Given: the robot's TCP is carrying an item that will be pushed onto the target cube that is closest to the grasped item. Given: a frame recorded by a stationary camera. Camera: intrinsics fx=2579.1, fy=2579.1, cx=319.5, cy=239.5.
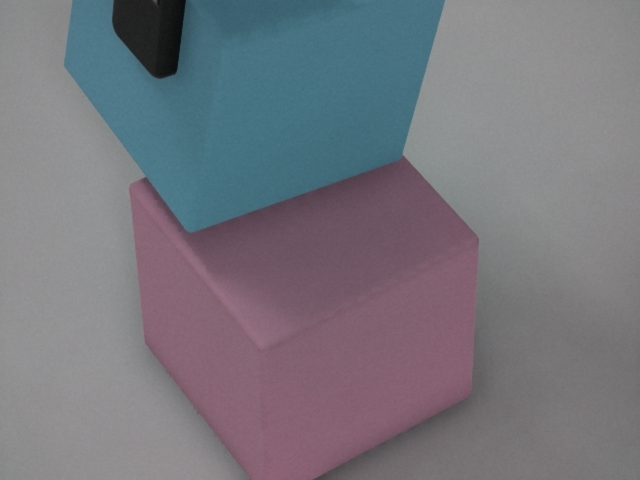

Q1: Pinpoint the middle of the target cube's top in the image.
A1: x=302, y=209
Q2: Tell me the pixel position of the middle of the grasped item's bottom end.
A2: x=231, y=113
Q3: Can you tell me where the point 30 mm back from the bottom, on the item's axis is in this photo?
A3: x=250, y=21
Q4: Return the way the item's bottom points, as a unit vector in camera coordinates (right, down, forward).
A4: [-0.17, 0.67, 0.72]
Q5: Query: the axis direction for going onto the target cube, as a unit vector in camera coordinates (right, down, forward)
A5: [0.01, 0.66, 0.75]
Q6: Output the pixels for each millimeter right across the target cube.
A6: 4.2
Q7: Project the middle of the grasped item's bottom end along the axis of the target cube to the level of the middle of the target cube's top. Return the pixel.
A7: x=233, y=143
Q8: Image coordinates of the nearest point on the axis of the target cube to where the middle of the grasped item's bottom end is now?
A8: x=301, y=180
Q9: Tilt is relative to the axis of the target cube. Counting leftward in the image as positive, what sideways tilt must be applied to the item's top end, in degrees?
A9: 10.6°
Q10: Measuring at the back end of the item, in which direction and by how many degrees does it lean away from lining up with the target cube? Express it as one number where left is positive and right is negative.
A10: -10.6°
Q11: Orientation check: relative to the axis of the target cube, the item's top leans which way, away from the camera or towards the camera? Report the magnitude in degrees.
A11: Away, 1.0°
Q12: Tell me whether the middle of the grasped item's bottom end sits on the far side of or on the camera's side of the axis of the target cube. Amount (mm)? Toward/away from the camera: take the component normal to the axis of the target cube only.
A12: Far side, 22.5 mm
